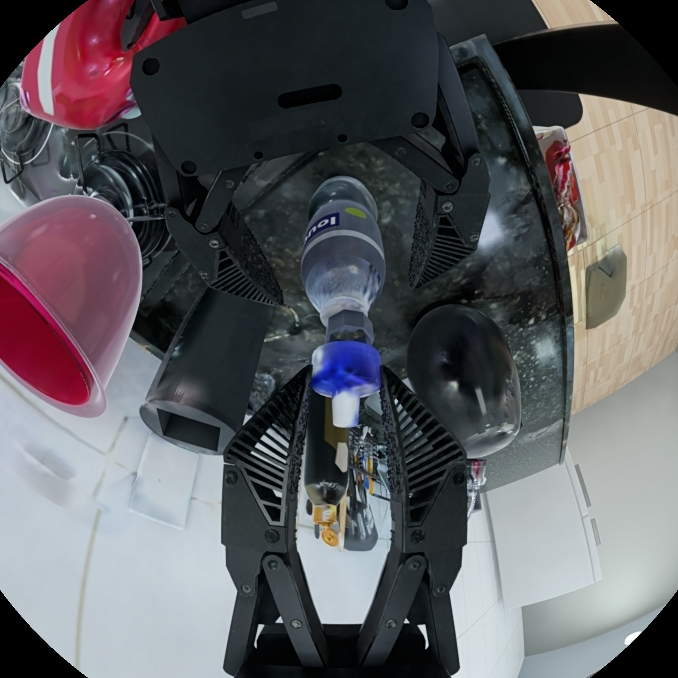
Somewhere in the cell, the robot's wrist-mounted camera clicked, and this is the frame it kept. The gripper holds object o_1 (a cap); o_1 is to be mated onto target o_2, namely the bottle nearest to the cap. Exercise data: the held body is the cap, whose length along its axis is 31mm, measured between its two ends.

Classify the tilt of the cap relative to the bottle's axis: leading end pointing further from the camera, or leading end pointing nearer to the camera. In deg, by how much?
16 deg nearer

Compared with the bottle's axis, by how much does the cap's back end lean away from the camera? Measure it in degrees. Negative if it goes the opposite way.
16

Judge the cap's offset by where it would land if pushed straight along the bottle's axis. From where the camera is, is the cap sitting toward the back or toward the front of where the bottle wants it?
front

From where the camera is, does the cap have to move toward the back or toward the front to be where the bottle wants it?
back

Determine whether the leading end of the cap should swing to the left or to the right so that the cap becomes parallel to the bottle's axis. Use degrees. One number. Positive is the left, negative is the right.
1
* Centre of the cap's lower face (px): [346, 356]
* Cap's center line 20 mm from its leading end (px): [345, 399]
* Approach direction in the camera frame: [0.01, -0.70, 0.72]
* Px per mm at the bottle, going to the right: 2.0
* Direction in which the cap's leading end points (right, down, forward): [0.02, -0.87, 0.50]
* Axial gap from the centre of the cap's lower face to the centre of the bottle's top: 14.4 mm
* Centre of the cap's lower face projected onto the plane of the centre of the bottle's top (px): [345, 334]
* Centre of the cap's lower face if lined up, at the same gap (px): [349, 365]
